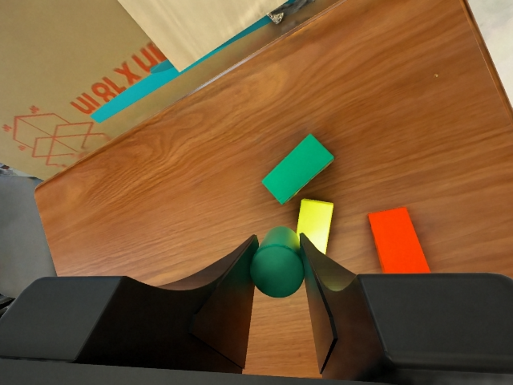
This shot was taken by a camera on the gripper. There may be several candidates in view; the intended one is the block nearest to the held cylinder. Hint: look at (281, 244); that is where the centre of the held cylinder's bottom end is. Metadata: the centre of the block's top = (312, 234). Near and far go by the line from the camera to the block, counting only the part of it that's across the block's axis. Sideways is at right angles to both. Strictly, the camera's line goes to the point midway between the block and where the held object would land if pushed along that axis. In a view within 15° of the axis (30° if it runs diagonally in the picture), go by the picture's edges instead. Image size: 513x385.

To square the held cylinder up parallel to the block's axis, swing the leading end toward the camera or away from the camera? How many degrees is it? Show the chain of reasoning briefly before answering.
Leading end at (281, 244)
50 mm back along its center line: (278, 266)
If it were straight, that would be at (263, 268)
The difference has a component of 9.3 px toward the camera
At about 1.53 px/mm, that's 9.3 / 1.53 = 6.1 mm
Its tail end leans asin(6.1 / 50) = 7° that way, so its leading end points away from the camera
So: Toward, 7°
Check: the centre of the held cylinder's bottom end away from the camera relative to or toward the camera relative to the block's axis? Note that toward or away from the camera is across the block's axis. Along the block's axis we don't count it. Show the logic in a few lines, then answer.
Leading end at (281, 244), block at (312, 234)
Gap along the axis ≈ 30.4 mm
Pushed straight on, it lands at (288, 234)
Its miss has a component of 12.4 px away from the camera
Scale that way ≈ 1.02 px/mm
Offset = 12.4 / 1.02 = 12.2 mm
So: Away
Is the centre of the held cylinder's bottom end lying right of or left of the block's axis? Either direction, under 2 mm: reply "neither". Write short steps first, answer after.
Leading end at (281, 244), block at (312, 234)
Gap along the axis ≈ 30.4 mm
Pushed straight on, it lands at (288, 234)
Its miss has a component of 20.3 px left
Scale that way ≈ 1.1 px/mm
Offset = 20.3 / 1.1 = 18.5 mm
So: Left
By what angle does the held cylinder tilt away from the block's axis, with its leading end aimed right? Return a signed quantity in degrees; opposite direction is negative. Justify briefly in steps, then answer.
Leading end at (281, 244)
50 mm back along its center line: (278, 266)
If it were straight, that would be at (263, 268)
The difference has a component of 12.7 px right
At about 1.72 px/mm, that's 12.7 / 1.72 = 7.4 mm
Its tail end leans asin(7.4 / 50) = 9° that way, so its leading end points left
So: -9
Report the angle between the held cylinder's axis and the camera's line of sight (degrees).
15°
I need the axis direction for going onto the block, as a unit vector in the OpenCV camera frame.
[0.33, -0.06, 0.94]
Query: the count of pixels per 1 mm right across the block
1.1
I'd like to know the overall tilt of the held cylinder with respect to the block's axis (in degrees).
11°
